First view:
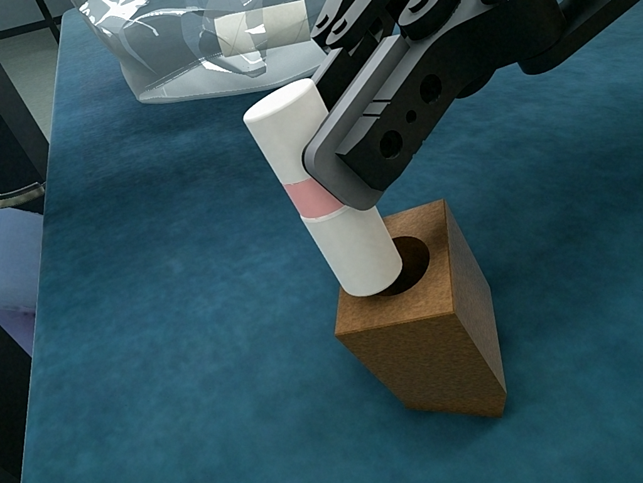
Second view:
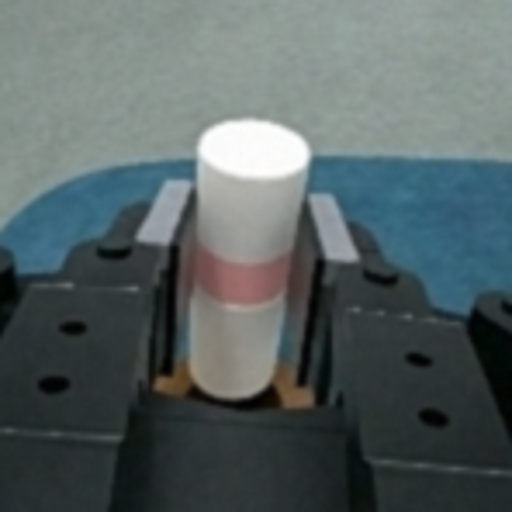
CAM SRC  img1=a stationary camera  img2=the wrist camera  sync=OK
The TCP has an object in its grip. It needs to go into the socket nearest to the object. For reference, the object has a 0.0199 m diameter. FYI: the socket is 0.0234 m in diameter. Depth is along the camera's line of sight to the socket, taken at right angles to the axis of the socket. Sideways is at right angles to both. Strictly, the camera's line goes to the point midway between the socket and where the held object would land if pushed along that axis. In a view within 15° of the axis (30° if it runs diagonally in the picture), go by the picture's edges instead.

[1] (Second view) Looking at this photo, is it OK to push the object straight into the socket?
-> Not yet. Swing the object's tail end 5.6° left and 10.1° to the far side, pivoting on its leading end. Shift the object 0.0077 m to the near side. Then push it straight in.
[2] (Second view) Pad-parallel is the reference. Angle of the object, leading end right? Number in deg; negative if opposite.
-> 0.1
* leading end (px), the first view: (372, 274)
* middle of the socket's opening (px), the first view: (394, 264)
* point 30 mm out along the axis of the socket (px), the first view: (350, 202)
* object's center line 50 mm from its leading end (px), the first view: (295, 133)
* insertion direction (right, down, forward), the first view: [0.51, 0.61, 0.60]
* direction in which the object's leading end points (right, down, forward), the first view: [0.45, 0.76, 0.48]
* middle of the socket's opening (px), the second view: (231, 404)
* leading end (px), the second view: (231, 367)
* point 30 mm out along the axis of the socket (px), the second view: (226, 297)
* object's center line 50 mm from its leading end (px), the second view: (249, 191)
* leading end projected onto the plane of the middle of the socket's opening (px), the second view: (232, 382)
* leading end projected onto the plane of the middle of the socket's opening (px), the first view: (379, 283)
